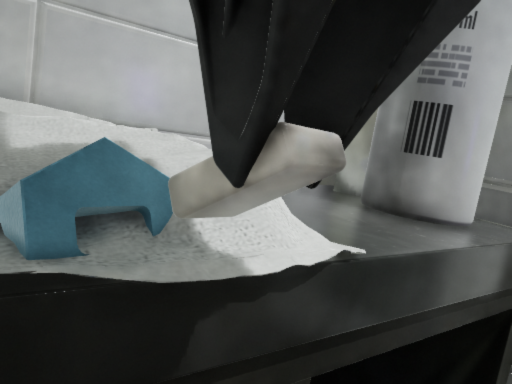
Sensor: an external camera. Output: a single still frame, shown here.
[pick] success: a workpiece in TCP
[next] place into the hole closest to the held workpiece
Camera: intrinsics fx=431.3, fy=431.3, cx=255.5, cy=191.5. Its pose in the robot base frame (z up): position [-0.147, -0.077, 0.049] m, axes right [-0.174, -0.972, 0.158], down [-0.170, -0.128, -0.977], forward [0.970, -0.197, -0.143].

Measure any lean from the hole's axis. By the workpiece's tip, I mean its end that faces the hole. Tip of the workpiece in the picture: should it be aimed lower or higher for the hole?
higher
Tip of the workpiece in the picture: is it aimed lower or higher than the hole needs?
lower
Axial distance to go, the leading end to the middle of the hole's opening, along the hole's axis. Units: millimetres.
30 mm
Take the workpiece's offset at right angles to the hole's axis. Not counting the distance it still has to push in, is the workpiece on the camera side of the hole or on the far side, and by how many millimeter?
On the far side, 14 mm.
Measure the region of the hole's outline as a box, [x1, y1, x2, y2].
[73, 205, 154, 255]
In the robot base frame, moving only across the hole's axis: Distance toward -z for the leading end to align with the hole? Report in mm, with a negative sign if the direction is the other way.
3
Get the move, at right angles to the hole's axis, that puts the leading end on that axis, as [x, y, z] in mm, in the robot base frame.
[-8.7, 10.3, -2.8]
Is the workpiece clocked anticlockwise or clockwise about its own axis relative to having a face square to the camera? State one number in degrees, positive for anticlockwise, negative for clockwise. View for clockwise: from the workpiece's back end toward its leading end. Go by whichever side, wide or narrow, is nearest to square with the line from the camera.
-20
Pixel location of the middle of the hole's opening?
x=116, y=228
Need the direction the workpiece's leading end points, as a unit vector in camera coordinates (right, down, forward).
[-0.69, 0.29, 0.66]
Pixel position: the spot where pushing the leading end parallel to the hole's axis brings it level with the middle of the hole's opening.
x=149, y=218
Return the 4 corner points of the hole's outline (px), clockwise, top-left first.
x=73, y=207, x=149, y=205, x=154, y=247, x=78, y=255
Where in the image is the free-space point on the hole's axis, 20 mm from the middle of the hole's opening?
x=146, y=216
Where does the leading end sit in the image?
x=199, y=198
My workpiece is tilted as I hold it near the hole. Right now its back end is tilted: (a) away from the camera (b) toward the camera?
a
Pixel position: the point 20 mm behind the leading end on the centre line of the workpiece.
x=242, y=179
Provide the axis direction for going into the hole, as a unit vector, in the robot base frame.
[0.74, 0.51, -0.44]
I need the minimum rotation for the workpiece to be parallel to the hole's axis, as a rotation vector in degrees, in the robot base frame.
[1, -2, -1]
